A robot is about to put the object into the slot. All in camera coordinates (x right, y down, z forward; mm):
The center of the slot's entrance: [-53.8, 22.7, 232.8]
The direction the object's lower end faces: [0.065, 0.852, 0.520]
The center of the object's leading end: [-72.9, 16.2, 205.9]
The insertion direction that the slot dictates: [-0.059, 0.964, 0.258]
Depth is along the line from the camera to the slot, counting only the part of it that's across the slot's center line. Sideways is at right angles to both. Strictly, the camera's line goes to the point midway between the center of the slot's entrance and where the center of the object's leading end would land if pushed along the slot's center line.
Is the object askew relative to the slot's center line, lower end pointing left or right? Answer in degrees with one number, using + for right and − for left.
11
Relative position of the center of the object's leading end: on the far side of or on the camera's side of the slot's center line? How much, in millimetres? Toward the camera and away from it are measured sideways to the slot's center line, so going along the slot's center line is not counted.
Camera's side, 18 mm
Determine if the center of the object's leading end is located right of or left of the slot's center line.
Left
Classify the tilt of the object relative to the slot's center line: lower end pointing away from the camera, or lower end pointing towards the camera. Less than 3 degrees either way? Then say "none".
Away
